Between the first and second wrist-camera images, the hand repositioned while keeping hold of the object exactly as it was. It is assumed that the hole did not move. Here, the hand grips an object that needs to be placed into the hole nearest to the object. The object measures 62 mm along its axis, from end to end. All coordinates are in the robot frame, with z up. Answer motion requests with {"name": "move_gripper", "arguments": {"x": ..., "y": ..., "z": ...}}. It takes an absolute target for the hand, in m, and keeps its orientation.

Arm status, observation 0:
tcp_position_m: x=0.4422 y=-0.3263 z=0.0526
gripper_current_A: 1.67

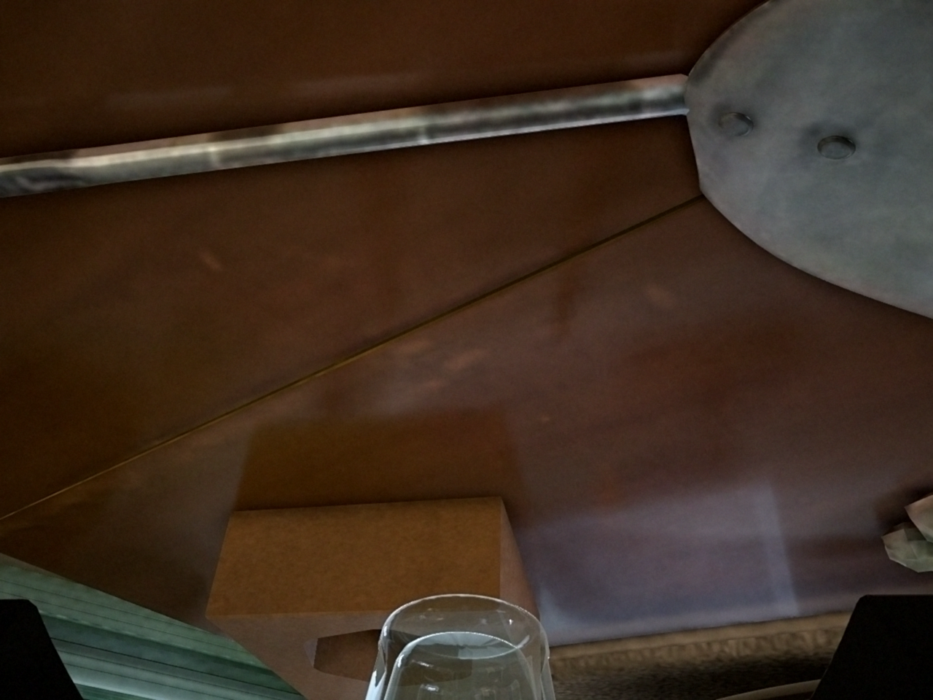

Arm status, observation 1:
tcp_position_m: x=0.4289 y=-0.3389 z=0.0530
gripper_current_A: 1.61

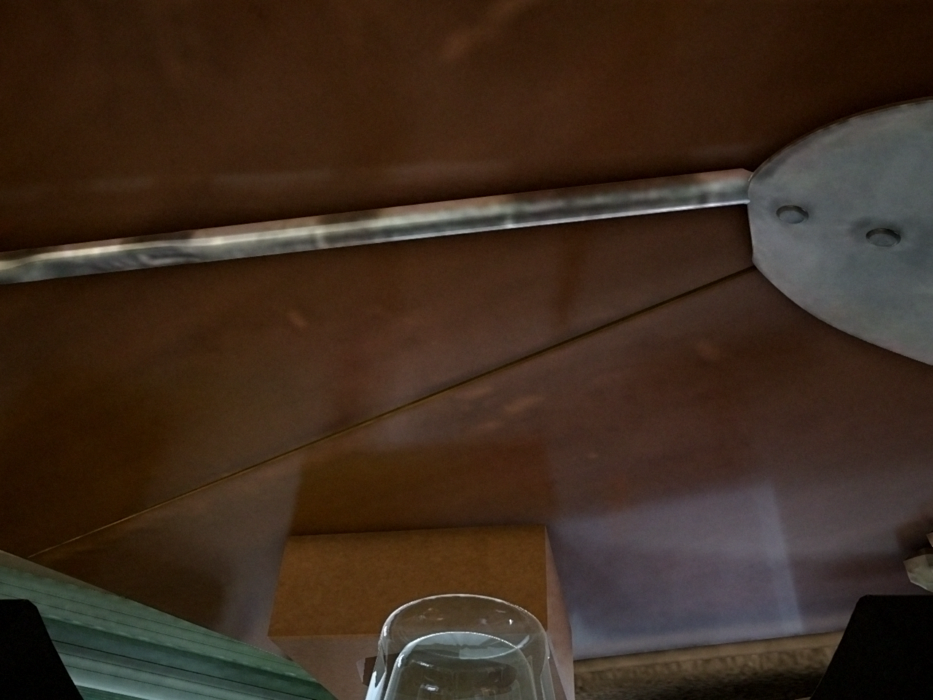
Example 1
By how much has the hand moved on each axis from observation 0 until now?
x=-0.0133 y=-0.0126 z=0.0004

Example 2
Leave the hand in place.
{"name": "move_gripper", "arguments": {"x": 0.4289, "y": -0.3389, "z": 0.0530}}
